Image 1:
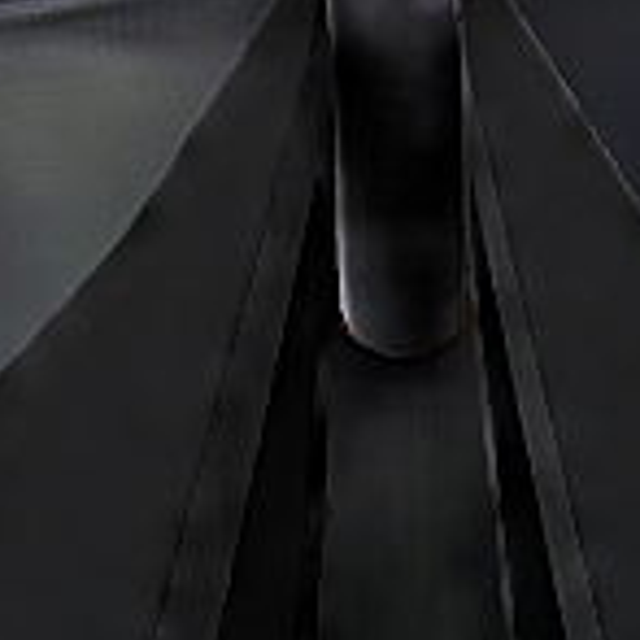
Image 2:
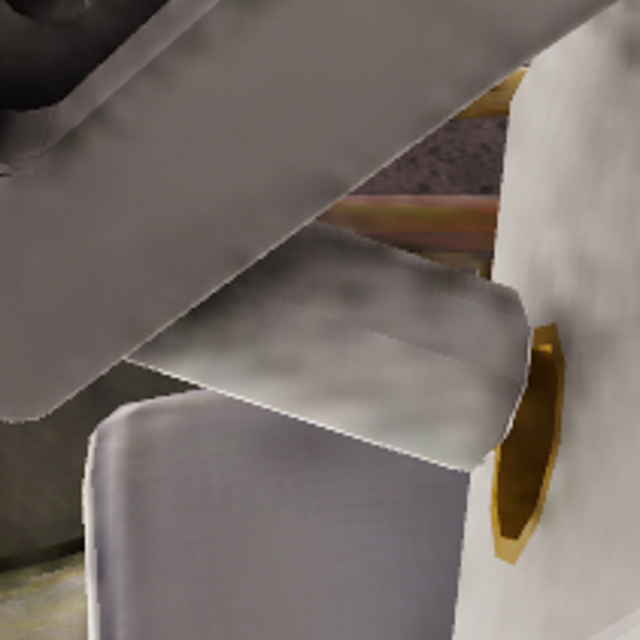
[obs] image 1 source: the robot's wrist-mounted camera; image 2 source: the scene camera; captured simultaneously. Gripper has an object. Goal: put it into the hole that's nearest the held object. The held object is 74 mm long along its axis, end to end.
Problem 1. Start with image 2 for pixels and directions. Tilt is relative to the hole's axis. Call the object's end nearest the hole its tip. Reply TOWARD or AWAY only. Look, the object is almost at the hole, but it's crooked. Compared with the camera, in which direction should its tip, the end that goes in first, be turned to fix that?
TOWARD
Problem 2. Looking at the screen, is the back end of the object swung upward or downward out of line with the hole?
upward
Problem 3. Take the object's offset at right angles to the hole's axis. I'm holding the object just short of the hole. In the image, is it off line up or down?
up
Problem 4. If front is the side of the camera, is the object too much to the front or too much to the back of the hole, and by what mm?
Too much to the front, 1.6 mm.
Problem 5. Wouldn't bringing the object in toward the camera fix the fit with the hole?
No
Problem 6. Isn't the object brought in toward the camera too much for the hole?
Yes
